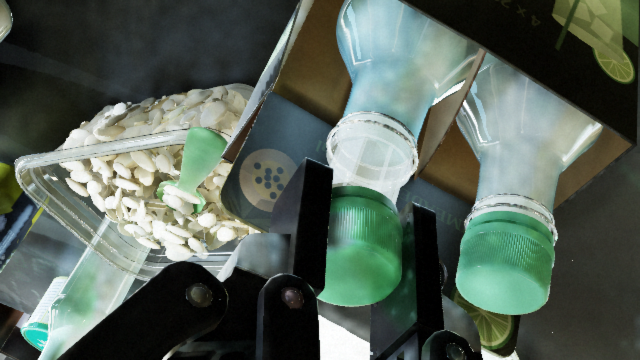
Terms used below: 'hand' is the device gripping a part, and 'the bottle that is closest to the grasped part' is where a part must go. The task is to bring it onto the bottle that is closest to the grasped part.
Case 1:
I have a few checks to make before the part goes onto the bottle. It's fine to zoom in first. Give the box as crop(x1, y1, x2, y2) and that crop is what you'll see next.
crop(250, 120, 440, 310)
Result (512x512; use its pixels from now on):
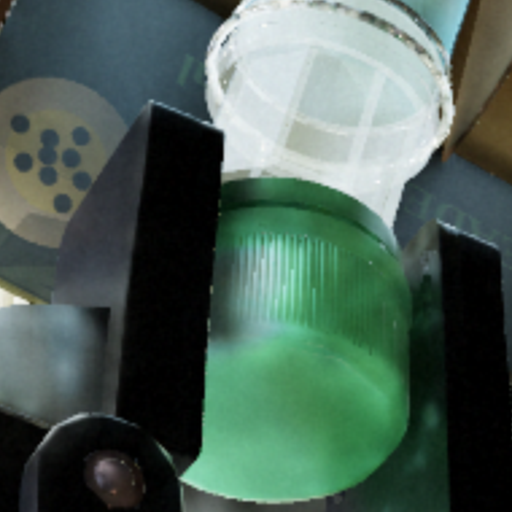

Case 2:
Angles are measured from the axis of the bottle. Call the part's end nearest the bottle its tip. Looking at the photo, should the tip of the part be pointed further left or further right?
It should be pointed further right.

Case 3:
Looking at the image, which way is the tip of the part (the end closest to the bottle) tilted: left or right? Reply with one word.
left

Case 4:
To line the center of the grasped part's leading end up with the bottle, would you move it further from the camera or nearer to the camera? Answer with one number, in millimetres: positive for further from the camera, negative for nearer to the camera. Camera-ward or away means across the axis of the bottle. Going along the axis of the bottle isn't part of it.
0.6

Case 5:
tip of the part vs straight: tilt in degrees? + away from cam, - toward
+10°

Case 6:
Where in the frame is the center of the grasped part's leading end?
(273, 267)

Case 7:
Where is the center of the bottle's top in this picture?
(283, 224)

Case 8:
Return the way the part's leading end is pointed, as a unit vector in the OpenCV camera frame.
[0.06, -0.69, 0.72]

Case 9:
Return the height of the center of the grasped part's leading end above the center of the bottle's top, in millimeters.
5.5 mm

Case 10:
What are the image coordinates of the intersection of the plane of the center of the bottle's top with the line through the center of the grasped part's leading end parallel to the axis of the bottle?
(288, 222)
